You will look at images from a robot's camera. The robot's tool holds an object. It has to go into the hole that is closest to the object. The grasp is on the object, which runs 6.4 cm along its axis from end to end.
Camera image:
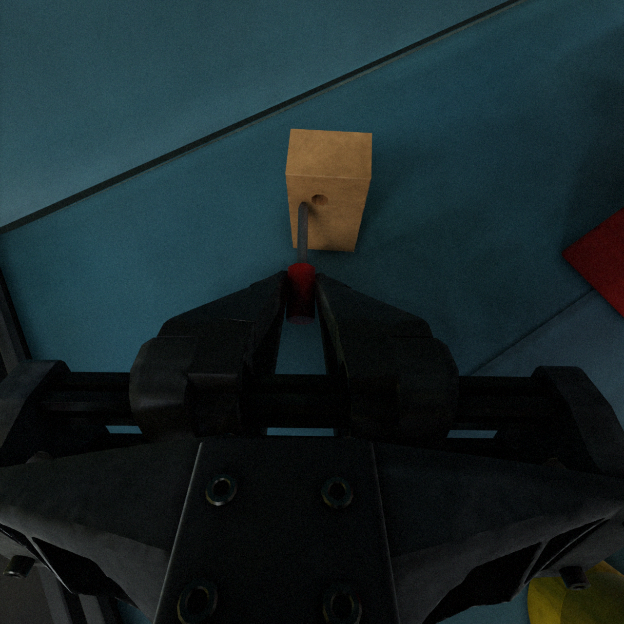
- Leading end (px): (303, 202)
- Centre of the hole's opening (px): (319, 199)
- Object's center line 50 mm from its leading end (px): (301, 292)
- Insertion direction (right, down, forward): [0.07, -0.94, 0.33]
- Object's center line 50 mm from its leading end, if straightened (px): (295, 291)
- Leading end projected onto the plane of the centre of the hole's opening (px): (303, 201)

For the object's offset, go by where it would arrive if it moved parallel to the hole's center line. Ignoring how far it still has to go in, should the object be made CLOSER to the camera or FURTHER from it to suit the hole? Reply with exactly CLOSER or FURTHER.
CLOSER

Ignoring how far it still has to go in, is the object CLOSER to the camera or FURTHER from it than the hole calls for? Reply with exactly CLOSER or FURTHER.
FURTHER
